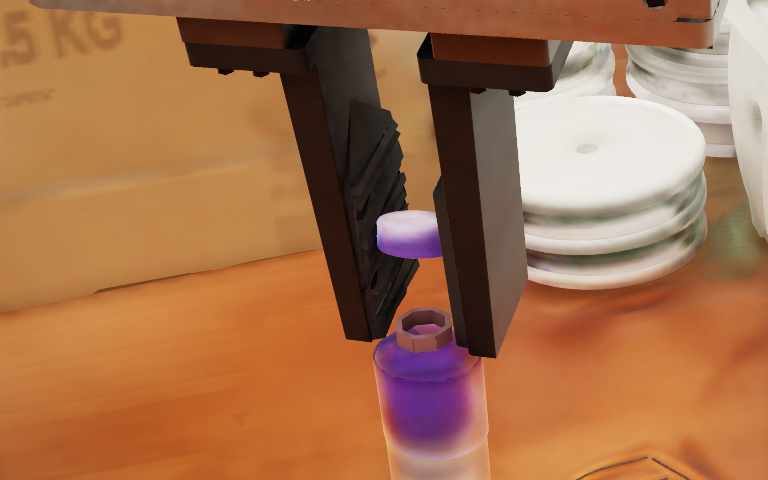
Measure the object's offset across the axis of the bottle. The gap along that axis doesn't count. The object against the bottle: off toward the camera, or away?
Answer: away

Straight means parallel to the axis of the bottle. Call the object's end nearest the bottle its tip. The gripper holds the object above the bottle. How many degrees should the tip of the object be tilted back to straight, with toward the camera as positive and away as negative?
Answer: -13°

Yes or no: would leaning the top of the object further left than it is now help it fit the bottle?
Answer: yes

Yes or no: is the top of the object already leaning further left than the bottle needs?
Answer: no
